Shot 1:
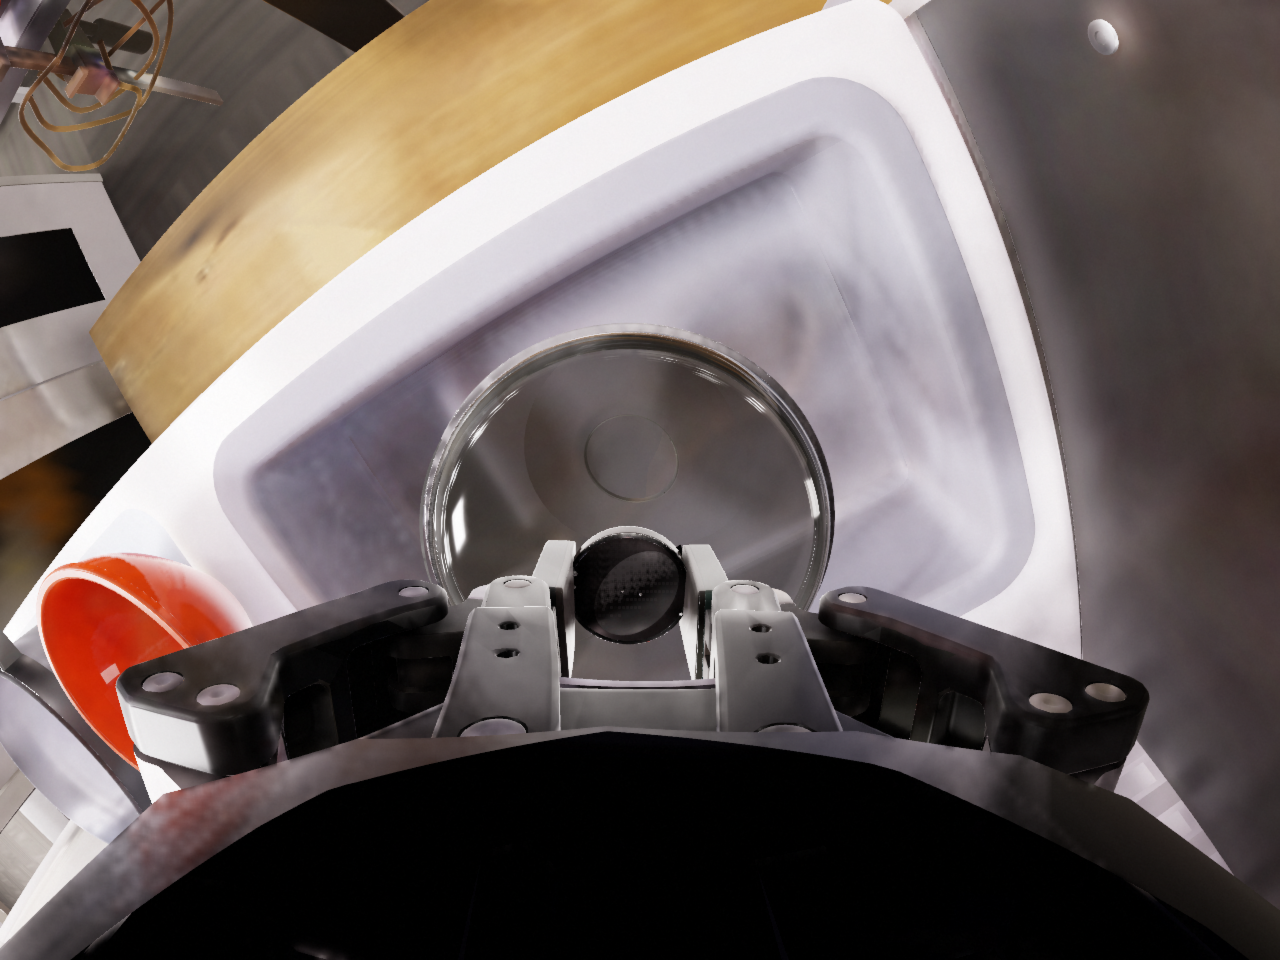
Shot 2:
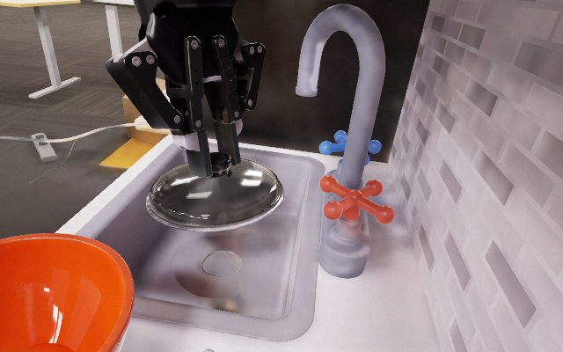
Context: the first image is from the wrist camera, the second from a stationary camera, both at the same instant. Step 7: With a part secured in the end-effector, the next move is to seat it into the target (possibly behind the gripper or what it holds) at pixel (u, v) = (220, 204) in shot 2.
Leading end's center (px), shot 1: (629, 536)
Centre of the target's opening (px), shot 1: (633, 528)
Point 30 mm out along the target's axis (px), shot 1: (632, 580)
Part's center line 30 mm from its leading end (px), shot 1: (628, 581)
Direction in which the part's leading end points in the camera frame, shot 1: [-0.01, -0.29, 0.96]
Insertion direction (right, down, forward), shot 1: [-0.01, -0.38, 0.92]
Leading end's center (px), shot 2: (217, 194)
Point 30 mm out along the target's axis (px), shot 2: (220, 176)
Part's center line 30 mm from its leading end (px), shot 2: (214, 164)
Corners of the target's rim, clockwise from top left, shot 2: (184, 144), (313, 162), (291, 322), (52, 280)
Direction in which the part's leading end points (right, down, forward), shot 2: [0.00, 0.90, 0.43]
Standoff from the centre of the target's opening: 10.4 mm
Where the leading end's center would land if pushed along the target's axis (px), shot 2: (217, 204)
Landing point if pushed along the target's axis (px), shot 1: (629, 520)

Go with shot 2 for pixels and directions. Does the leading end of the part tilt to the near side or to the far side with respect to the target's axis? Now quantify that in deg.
Near side, 4.2°

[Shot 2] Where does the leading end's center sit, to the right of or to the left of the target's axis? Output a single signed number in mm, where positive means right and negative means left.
-2.8

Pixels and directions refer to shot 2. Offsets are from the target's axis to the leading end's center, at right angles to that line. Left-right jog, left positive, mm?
-2.8 mm

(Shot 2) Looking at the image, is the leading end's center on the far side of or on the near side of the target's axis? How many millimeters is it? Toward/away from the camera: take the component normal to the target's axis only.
Far side, 1.3 mm

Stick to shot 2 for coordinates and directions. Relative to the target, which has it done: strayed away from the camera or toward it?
away

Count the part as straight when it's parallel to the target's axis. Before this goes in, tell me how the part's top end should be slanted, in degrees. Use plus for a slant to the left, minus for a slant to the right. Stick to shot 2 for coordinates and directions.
-3.9°
